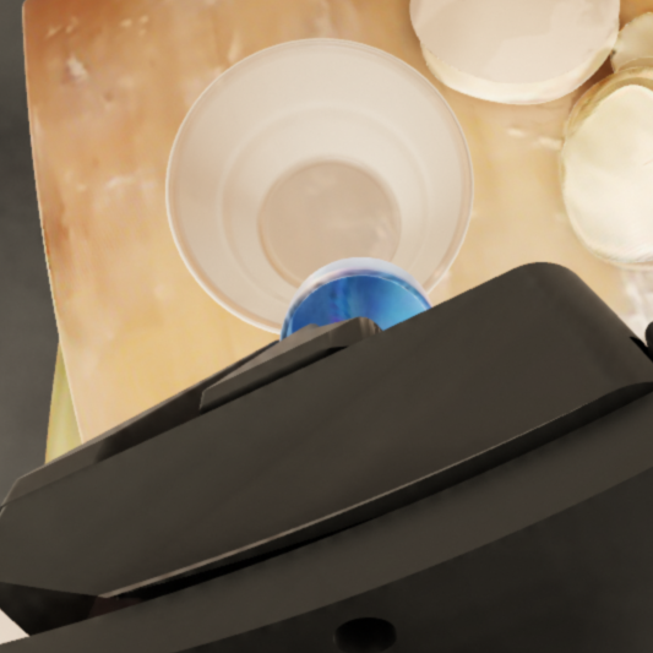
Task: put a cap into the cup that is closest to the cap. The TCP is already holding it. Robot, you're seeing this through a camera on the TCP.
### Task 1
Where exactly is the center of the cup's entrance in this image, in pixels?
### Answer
(317, 181)
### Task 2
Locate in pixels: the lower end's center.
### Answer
(360, 330)
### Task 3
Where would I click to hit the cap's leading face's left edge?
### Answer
(285, 330)
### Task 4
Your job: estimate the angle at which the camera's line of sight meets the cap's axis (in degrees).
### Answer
18
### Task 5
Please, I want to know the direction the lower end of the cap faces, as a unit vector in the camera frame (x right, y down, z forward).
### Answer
[0.02, -0.30, 0.95]
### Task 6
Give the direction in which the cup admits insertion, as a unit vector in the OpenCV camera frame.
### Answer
[0.01, -0.01, 1.00]
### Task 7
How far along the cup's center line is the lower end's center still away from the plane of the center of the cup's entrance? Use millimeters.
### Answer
Unclear from nearly end-on: probably 0 to 10 mm. A side view would settle it.
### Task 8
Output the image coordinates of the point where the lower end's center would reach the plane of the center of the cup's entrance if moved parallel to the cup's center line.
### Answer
(360, 329)
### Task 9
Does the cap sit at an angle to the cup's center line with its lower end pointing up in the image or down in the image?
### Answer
Up
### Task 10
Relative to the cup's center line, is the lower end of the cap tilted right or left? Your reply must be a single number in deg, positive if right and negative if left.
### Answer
0
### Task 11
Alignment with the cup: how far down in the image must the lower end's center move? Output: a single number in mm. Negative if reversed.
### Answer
-35
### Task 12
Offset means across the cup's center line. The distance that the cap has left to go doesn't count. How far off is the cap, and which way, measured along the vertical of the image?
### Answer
35 mm toward the bottom
